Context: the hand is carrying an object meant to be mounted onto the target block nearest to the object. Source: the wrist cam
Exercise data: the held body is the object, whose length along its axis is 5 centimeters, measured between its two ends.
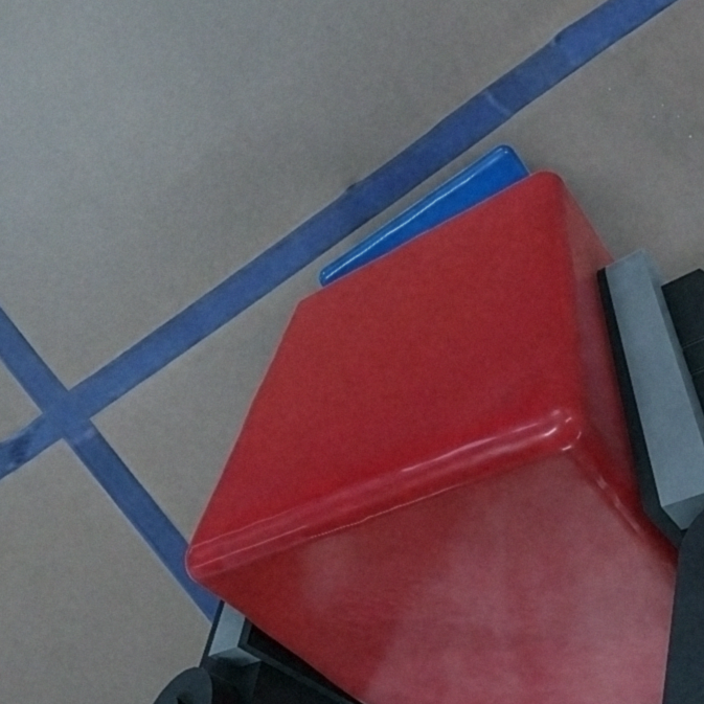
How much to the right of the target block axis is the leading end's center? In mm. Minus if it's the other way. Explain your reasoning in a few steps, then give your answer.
Leading end at [494, 339], target block at [476, 309]
Gap along the axis ≈ 26.0 mm
Pushed straight on, it lands at [488, 310]
Its miss has a component of 11.6 px to the right
Scale that way ≈ 4.83 px/mm
Offset = 11.6 / 4.83 = 2.4 mm
Answer: 2.4

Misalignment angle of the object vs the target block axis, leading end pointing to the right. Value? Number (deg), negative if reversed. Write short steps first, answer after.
Leading end at [494, 339]
30 mm back along its center line: [487, 485]
If it were straight, that would be at [506, 395]
The difference has a component of 16.2 px to the left
At about 7.76 px/mm, that's 16.2 / 7.76 = 2.1 mm
Its rear end leans asin(2.1 / 30) = 4° that way, so its leading end points to the right
Answer: 4

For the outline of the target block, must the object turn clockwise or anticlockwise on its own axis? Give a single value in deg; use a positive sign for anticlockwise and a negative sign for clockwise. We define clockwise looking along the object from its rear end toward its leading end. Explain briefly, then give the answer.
Across its leading end, its midline runs from [381, 389] to [627, 280]
Matched to the target block, that would run from [384, 393] to [624, 275]
So it's rolled about 2° clockwise
Answer: 2

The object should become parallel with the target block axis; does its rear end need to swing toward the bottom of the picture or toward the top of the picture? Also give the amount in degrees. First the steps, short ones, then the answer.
Leading end at [494, 339]
30 mm back along its center line: [487, 485]
If it were straight, that would be at [506, 395]
The difference has a component of 100.1 px toward the bottom of the picture
At about 7.41 px/mm, that's 100.1 / 7.41 = 13.5 mm
Its rear end leans asin(13.5 / 30) = 27° that way, so its leading end points toward the top of the picture
Answer: Up, 27 deg

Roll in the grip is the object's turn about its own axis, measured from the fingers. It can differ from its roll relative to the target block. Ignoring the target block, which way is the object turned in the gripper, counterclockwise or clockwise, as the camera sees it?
It's turned clockwise in the gripper.

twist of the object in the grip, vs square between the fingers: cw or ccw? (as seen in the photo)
cw
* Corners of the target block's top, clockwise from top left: [312, 279], [507, 142], [641, 339], [447, 465]
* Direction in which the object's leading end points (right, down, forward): [0.10, -0.56, 0.82]
